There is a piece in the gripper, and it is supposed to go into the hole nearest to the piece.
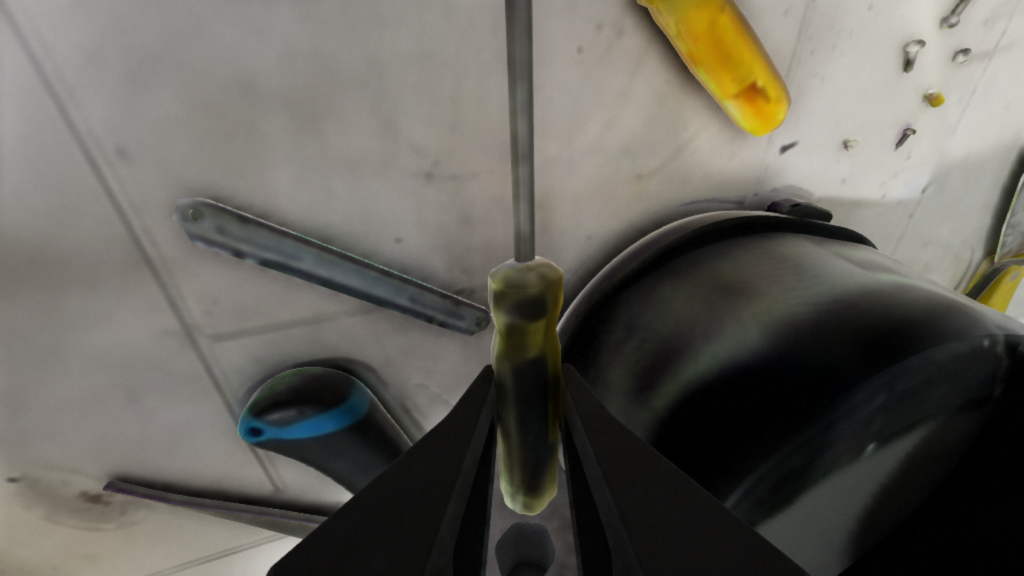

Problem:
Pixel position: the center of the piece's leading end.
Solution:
(528, 498)

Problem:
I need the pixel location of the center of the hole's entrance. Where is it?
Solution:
(525, 550)

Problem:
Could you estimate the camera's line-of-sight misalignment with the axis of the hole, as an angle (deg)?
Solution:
26°

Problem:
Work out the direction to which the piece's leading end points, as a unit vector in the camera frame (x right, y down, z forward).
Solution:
[0.04, 0.90, 0.43]

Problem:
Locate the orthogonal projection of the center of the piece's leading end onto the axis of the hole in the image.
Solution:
(522, 503)

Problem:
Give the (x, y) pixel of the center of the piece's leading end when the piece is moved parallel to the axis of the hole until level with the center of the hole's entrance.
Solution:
(530, 546)

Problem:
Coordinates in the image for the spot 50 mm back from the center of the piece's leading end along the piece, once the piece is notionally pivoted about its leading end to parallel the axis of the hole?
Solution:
(524, 395)

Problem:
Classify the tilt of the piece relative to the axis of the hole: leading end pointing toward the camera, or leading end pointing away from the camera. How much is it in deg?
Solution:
toward, 4°

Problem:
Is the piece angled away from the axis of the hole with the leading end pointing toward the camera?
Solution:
yes

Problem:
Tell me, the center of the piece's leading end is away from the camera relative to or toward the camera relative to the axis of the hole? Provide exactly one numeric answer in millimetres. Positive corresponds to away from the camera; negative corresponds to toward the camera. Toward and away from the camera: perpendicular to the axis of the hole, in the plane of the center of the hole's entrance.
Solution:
1

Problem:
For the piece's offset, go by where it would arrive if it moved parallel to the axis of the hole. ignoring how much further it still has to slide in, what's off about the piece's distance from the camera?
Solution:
it's too far

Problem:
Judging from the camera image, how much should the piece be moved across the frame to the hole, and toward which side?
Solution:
2 mm toward the left

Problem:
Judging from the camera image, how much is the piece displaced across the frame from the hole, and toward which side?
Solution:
2 mm toward the right

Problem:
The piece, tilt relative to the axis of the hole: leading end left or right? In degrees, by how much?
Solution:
left, 1°

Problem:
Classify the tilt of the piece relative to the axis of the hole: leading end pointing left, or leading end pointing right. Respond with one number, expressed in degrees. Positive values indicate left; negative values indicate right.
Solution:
1
